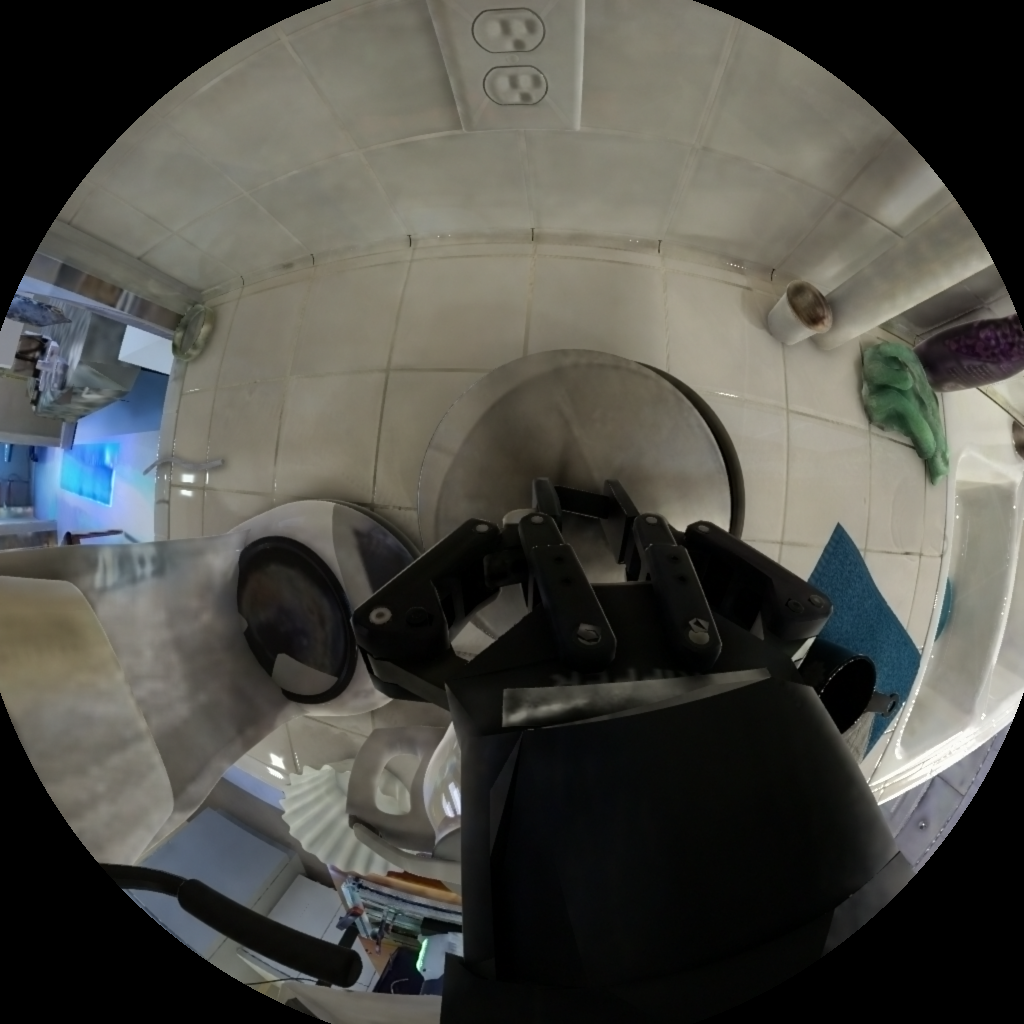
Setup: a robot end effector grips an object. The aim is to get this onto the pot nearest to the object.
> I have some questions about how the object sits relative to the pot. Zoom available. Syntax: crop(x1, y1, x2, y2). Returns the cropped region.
crop(290, 190, 850, 750)
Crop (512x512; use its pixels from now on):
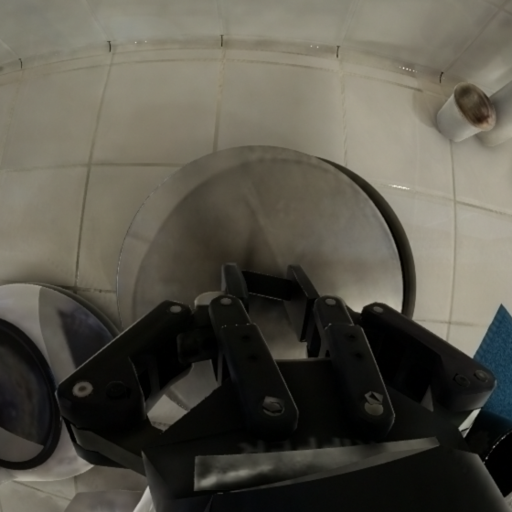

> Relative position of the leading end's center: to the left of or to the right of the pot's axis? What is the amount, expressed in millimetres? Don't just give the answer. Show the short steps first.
Leading end at (262, 287), pot at (295, 286)
Gap along the axis ≈ 13.6 mm
Pushed straight on, it lands at (260, 287)
Its miss has a component of 34.7 px to the left
Scale that way ≈ 1.6 px/mm
Offset = 34.7 / 1.6 = 21.7 mm
=> left, 21.7 mm

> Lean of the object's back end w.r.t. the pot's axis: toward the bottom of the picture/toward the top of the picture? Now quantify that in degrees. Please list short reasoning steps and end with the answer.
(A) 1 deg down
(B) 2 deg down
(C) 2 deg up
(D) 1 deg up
Leading end at (262, 287)
30 mm back along its center line: (265, 286)
If it were straight, that would be at (266, 288)
The difference has a component of 1.9 px toward the top of the picture
At about 2.04 px/mm, that's 1.9 / 2.04 = 0.9 mm
Its back end leans asin(0.9 / 30) = 2° that way, so its leading end points toward the bottom of the picture
=> C
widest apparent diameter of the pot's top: 266 px
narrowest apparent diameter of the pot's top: 257 px
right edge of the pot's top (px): (418, 287)
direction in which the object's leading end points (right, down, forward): [0.12, 0.00, 0.99]
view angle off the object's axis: 3 deg
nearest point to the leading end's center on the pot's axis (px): (299, 286)
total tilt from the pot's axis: 2 deg
